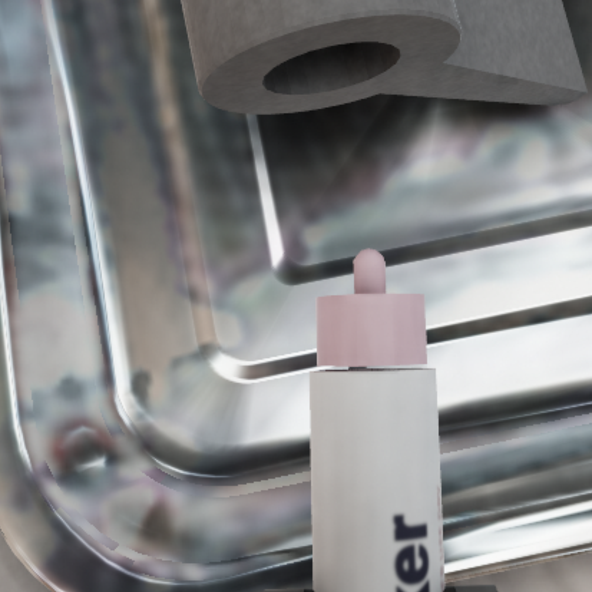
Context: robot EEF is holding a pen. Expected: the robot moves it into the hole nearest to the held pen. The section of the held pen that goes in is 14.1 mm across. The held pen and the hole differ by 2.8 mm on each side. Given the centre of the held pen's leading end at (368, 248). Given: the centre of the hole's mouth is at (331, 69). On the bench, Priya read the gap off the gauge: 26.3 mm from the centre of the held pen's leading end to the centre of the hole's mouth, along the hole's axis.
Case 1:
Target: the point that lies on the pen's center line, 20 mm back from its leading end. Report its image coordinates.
(373, 404)

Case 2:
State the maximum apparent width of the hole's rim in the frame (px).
140

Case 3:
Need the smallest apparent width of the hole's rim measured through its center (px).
43

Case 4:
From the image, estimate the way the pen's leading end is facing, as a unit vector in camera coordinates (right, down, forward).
[-0.02, -0.98, 0.18]

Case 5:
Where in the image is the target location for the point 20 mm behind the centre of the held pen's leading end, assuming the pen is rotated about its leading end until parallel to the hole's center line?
(402, 401)

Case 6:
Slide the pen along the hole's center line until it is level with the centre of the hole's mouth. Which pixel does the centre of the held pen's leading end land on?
(326, 63)

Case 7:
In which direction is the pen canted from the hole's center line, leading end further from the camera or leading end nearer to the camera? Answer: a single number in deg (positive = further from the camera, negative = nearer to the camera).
-2

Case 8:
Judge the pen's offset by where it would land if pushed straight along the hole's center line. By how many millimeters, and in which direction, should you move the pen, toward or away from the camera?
3.4 mm away from the camera

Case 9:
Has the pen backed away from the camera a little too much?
No

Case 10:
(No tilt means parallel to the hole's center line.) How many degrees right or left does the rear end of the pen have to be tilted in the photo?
11° right.

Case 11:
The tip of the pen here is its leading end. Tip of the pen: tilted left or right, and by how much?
Right by 11°
